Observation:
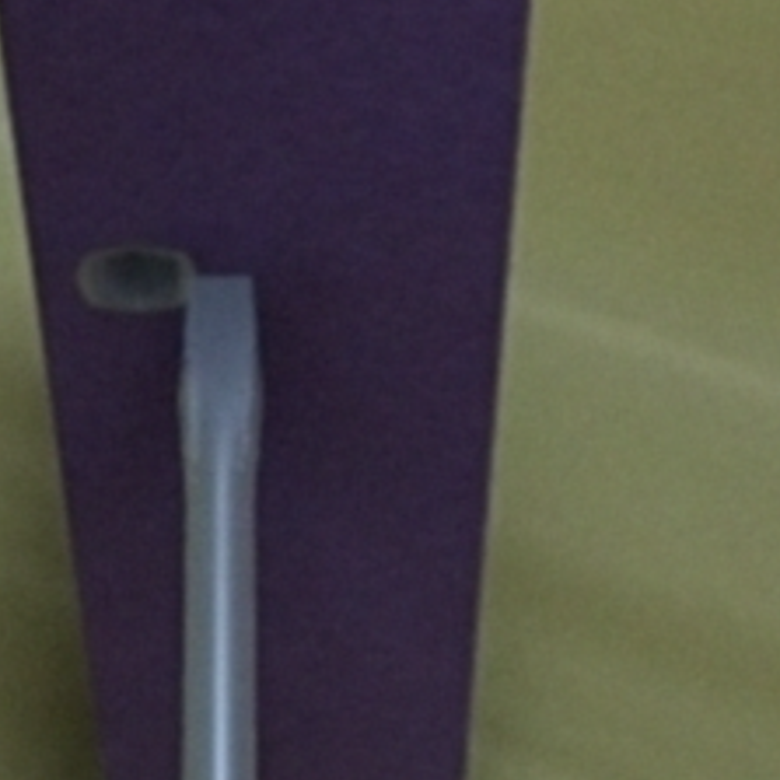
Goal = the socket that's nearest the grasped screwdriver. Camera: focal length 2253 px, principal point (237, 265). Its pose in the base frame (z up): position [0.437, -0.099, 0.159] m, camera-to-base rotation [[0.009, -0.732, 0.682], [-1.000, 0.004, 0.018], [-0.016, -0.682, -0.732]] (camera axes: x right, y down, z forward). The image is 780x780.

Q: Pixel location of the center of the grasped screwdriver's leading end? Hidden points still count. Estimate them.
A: (221, 280)
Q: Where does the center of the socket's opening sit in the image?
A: (137, 279)
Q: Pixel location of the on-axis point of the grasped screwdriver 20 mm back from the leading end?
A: (220, 601)
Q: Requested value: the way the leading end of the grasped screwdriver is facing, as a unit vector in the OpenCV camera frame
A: [0.00, -0.80, 0.60]
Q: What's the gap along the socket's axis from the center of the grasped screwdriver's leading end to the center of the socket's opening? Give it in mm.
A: 2.3 mm
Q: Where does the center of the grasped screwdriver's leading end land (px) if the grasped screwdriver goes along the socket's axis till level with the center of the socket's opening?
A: (221, 249)
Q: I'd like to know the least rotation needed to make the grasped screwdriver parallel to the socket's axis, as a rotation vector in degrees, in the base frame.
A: [0, 6, -1]
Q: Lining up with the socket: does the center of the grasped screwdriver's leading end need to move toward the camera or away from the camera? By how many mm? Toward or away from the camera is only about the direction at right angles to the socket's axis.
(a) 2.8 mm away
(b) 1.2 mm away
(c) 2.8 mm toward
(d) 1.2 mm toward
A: a
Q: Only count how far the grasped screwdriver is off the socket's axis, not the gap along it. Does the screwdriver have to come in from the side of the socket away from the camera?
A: No
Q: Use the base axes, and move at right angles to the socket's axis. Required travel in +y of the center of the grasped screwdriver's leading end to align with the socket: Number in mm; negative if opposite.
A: 4.8
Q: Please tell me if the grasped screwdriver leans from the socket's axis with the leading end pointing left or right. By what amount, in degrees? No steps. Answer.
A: left, 0.9°
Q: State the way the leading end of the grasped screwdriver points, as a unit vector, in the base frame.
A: [0.99, 0.01, 0.11]
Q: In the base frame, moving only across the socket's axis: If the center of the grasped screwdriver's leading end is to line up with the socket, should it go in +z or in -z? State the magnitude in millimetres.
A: -z, 2.5 mm
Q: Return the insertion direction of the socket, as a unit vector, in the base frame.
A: [1.00, 0.00, 0.00]
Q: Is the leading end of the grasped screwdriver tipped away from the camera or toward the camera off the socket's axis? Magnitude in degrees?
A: toward, 6.0°
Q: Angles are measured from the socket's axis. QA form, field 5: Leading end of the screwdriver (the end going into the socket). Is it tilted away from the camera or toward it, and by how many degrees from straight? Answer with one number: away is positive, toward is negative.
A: -6.0°
